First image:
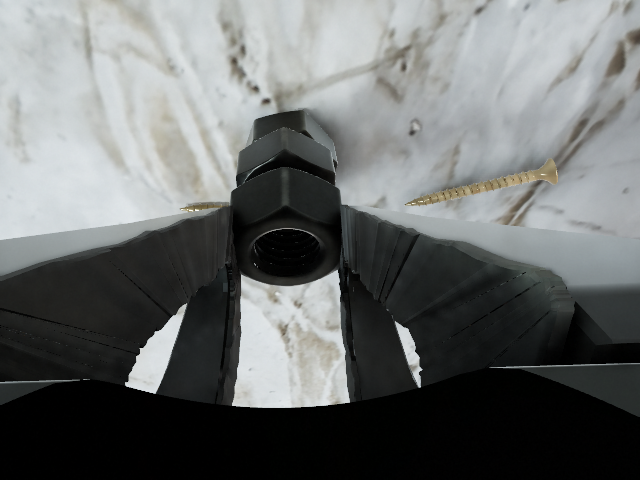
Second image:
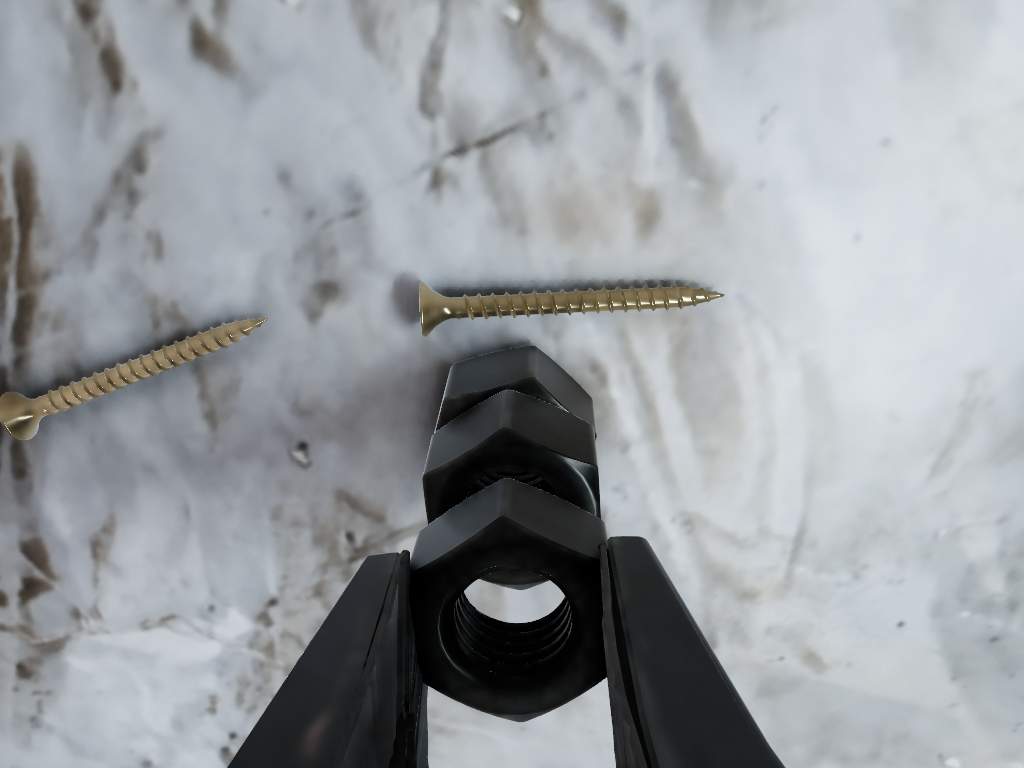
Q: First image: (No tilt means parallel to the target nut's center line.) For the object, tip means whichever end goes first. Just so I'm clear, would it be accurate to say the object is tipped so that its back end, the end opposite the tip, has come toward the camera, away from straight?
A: No

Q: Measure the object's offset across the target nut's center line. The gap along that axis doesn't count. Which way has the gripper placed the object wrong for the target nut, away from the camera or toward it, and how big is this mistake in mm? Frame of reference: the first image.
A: Toward the camera, 3 mm.

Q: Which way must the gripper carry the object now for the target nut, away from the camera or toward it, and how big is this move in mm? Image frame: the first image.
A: Away from the camera, 3 mm.

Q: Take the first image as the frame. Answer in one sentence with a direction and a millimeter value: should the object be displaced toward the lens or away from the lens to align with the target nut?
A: It should be displaced 3 mm away from the lens.
